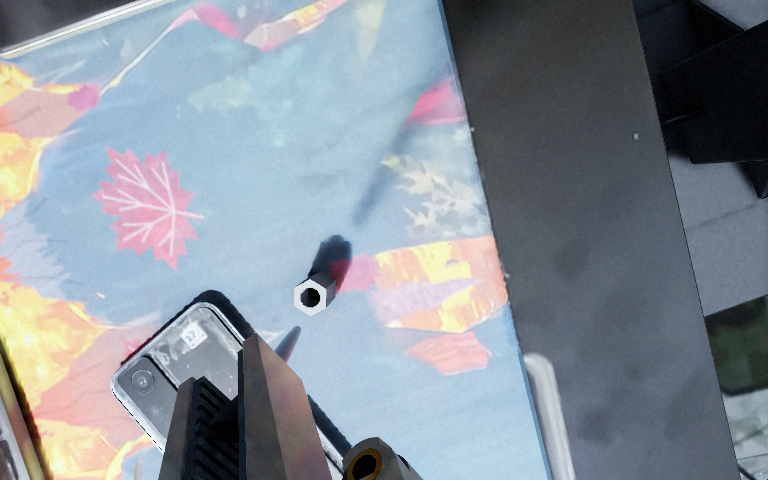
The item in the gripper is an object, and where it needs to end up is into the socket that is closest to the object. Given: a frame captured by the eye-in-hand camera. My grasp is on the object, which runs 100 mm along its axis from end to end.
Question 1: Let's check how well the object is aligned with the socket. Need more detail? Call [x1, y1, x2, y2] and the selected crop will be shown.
[250, 270, 350, 370]
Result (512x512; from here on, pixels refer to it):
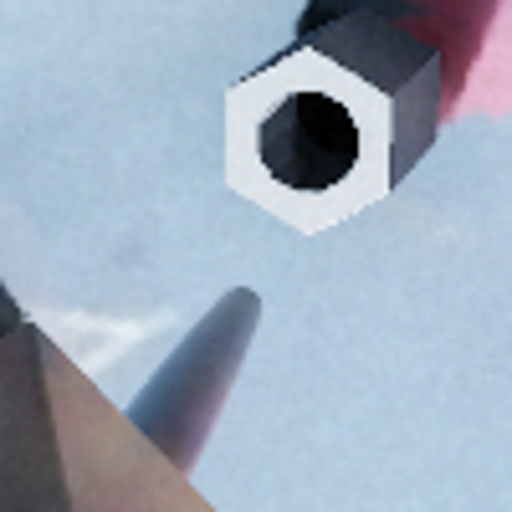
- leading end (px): (240, 308)
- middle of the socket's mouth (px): (308, 141)
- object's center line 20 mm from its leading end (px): (201, 370)
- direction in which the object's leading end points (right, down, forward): [-0.02, -0.06, 1.00]
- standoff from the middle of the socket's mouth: 2.34 cm
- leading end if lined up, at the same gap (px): (238, 204)
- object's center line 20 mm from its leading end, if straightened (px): (168, 383)
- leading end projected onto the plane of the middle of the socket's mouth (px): (310, 235)

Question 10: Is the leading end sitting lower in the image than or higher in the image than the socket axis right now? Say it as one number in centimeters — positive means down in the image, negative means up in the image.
0.84

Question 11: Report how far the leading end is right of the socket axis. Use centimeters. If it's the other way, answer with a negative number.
0.01

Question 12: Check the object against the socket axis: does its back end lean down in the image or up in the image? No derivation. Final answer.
up

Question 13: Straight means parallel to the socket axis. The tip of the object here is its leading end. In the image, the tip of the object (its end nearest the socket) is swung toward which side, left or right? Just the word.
left

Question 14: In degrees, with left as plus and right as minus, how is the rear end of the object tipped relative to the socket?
-7°
